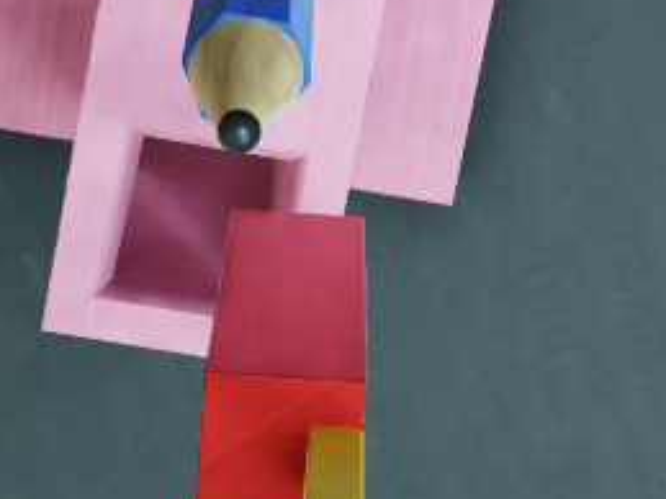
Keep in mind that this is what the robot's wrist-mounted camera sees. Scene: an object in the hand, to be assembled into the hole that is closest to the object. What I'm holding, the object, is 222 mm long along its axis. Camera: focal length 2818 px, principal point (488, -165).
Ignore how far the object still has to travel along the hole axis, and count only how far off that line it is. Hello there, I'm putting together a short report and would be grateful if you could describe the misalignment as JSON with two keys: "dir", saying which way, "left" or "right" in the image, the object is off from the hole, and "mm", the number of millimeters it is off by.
{"dir": "right", "mm": 11}
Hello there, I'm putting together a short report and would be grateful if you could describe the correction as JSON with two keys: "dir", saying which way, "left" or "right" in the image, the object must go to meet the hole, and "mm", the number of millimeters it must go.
{"dir": "left", "mm": 11}
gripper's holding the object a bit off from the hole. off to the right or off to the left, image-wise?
to the right
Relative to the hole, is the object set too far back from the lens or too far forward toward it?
Too far forward toward the lens, 5 mm.
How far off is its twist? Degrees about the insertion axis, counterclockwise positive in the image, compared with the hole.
+6
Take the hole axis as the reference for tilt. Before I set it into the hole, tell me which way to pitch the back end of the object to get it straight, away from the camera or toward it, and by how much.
Away from the camera by 5°
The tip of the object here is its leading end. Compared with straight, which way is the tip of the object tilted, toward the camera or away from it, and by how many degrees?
Away from the camera, 5°
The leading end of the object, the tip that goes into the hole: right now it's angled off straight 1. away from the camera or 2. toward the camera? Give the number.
1
